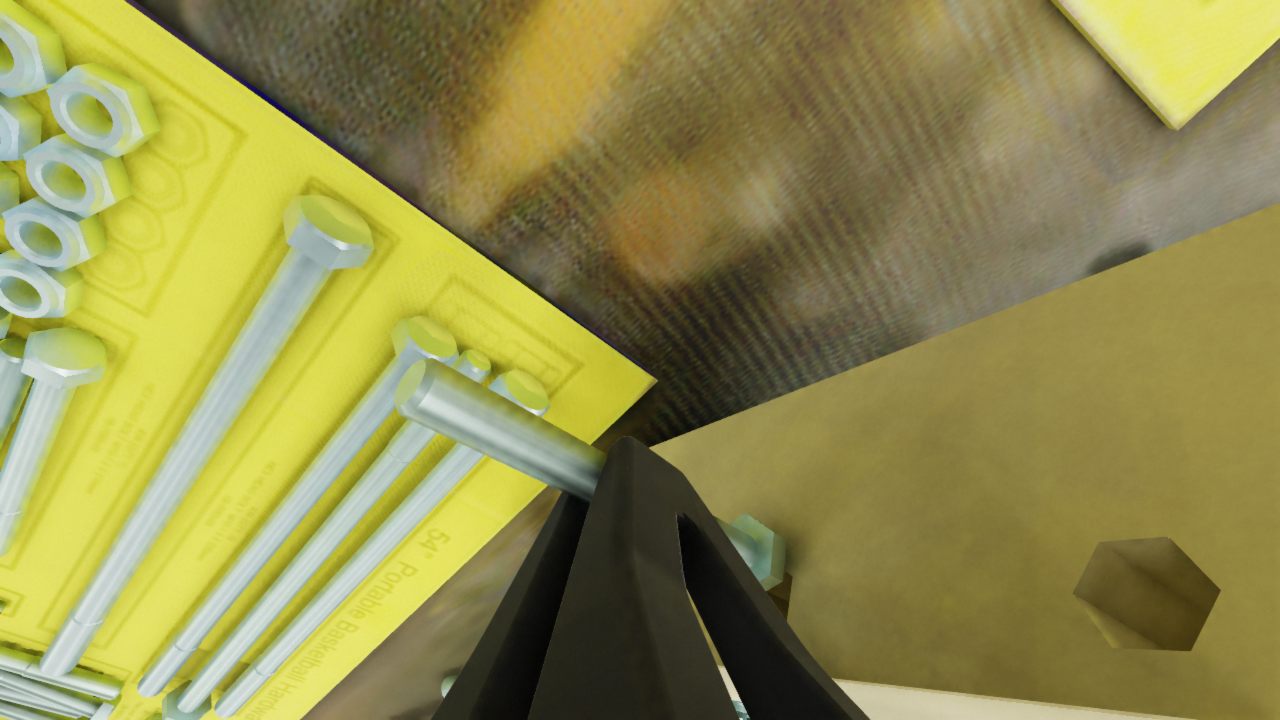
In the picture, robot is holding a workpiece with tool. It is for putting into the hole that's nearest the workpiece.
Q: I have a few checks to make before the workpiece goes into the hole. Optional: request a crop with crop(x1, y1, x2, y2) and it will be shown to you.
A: crop(490, 360, 840, 710)
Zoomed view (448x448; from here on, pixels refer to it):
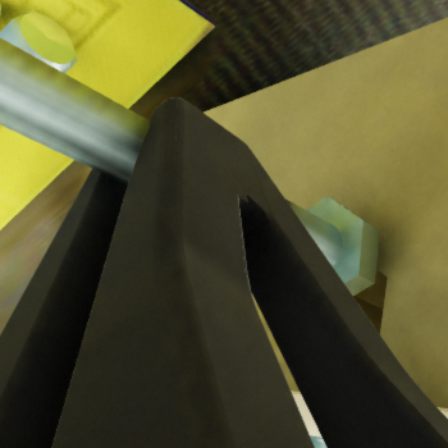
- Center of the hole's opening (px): x=349, y=306
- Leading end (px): x=341, y=256
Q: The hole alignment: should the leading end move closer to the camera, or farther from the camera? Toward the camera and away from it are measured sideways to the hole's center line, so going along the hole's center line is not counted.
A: Closer
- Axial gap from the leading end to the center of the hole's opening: 2.6 mm
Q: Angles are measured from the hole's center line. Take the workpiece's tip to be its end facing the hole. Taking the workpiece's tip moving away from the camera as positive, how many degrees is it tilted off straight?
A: 17°
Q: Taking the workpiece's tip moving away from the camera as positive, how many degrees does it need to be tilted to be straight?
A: -17°
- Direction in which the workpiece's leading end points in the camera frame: [0.65, 0.47, 0.60]
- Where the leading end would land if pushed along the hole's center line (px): x=354, y=263
